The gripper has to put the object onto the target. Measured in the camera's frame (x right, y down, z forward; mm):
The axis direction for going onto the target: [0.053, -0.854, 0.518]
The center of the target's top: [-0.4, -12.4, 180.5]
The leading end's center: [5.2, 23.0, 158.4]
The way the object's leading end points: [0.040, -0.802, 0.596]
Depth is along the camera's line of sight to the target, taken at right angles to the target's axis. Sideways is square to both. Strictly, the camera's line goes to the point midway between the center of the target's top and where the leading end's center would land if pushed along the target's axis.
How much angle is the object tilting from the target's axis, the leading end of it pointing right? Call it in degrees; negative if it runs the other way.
-1
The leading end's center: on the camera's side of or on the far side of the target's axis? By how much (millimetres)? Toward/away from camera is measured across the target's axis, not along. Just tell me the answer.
camera's side, 0.7 mm
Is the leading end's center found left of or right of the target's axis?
right
